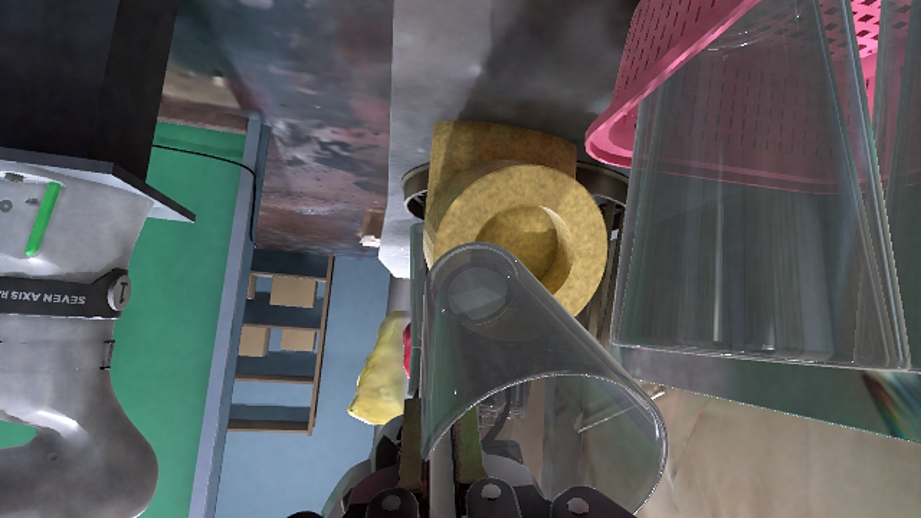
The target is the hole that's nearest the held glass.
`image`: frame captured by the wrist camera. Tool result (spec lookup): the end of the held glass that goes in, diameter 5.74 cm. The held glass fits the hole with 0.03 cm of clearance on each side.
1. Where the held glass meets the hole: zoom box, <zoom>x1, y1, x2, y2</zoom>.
<zoom>310, 78, 750, 518</zoom>
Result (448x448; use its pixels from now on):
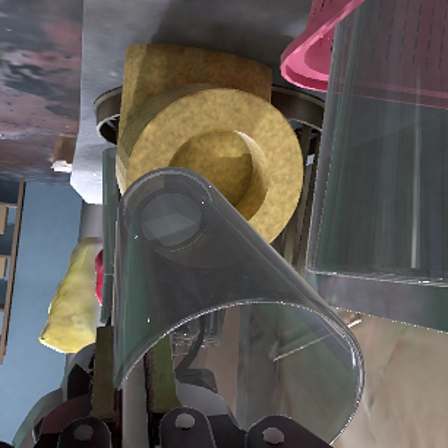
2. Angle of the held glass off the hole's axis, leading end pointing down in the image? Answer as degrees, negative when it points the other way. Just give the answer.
-7.4
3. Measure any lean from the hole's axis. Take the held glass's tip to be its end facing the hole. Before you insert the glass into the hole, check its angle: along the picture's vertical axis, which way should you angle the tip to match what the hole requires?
Down
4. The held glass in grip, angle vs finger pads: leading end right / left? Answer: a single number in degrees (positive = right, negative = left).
-3.7
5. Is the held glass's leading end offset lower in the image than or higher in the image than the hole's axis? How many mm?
Lower, 13.7 mm
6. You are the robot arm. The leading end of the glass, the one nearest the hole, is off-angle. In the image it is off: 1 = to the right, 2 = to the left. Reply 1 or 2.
1
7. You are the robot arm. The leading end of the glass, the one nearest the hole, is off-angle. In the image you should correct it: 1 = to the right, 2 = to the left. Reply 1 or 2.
2
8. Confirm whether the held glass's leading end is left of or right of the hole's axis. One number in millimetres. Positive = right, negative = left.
-27.8
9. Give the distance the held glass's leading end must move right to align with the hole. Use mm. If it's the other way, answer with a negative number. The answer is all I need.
27.8
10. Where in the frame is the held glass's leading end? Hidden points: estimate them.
(168, 214)
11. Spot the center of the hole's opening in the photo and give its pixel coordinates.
(217, 183)
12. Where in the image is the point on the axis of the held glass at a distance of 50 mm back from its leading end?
(188, 267)
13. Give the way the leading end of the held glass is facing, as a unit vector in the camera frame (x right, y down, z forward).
[-0.14, -0.39, 0.91]
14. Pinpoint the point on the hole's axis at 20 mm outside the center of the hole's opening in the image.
(230, 193)
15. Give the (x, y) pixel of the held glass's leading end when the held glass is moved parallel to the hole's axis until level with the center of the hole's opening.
(166, 210)
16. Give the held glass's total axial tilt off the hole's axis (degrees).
7.9 degrees
